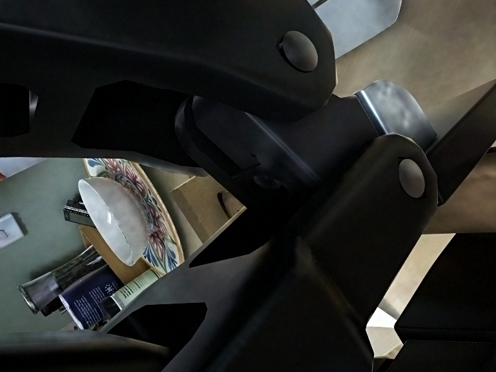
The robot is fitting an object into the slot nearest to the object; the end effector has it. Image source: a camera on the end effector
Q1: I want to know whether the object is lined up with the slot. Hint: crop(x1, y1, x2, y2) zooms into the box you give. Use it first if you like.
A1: crop(170, 160, 270, 260)
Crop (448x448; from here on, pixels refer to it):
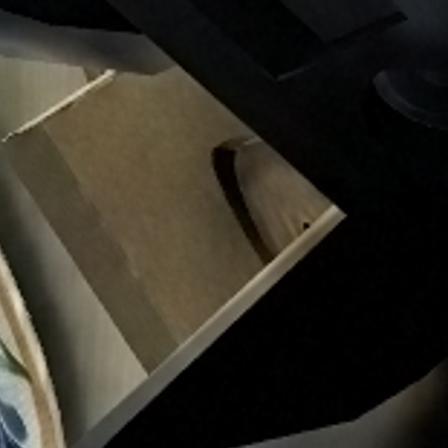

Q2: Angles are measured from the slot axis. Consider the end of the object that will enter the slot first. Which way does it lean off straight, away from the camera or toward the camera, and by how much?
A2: Away from the camera, 13°

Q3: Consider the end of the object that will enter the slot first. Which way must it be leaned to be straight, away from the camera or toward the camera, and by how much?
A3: Toward the camera, 13°

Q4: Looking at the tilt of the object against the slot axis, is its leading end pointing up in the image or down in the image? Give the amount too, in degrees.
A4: 3 deg up

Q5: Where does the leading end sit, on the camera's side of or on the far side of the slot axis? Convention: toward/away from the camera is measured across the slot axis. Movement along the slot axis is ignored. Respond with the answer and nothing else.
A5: Camera's side

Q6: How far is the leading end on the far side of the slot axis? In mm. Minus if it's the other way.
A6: -1.5
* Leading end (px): (295, 224)
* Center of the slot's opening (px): (297, 230)
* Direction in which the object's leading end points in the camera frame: [-0.31, 0.08, 0.95]
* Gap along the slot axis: 2.7 mm
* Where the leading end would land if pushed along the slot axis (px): (286, 226)
